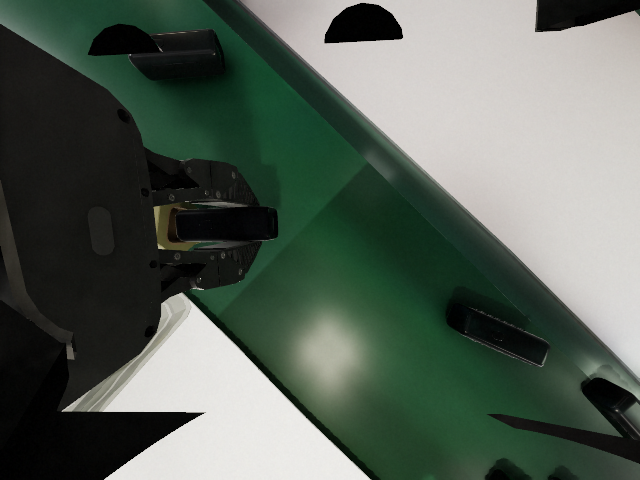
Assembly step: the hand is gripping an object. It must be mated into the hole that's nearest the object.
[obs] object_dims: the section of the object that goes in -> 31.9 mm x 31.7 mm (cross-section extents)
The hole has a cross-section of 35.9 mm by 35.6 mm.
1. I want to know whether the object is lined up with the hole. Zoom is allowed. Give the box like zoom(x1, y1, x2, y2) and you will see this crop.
zoom(130, 120, 300, 290)
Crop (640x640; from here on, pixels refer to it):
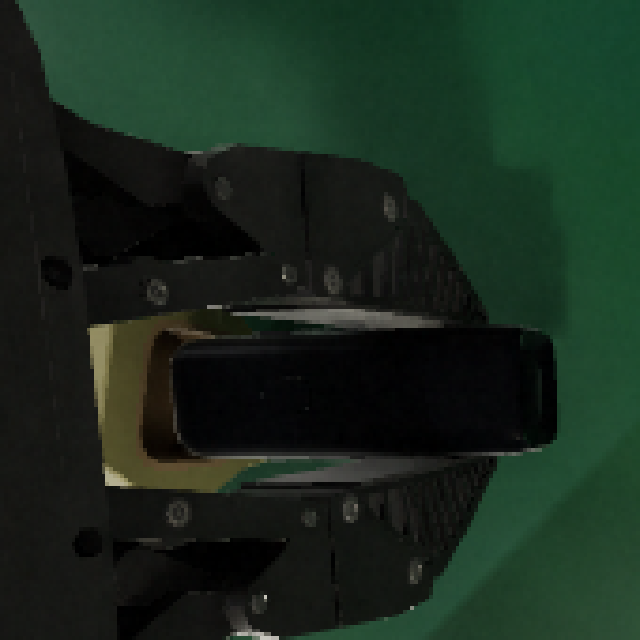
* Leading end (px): x=214, y=398
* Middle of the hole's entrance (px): x=195, y=397
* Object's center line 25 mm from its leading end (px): x=294, y=396
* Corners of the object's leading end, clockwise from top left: x=162, y=344, x=251, y=350, x=258, y=445, x=172, y=453
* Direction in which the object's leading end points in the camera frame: [-0.98, 0.01, 0.18]
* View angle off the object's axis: 46 deg
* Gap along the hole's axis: 5.0 mm
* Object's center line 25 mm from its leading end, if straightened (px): x=304, y=408
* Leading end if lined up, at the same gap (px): x=213, y=399
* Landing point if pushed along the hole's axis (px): x=196, y=396
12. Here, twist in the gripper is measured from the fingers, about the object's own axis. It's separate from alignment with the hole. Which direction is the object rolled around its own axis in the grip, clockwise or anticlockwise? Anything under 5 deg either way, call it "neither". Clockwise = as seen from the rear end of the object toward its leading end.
neither
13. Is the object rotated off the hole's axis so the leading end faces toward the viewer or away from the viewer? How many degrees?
10 deg away
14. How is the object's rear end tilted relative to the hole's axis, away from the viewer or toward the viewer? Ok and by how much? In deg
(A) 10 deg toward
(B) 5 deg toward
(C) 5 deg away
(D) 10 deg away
A
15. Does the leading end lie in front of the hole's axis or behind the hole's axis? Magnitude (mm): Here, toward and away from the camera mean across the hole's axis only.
0.1 mm behind
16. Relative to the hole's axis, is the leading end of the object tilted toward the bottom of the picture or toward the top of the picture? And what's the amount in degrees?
7 deg down
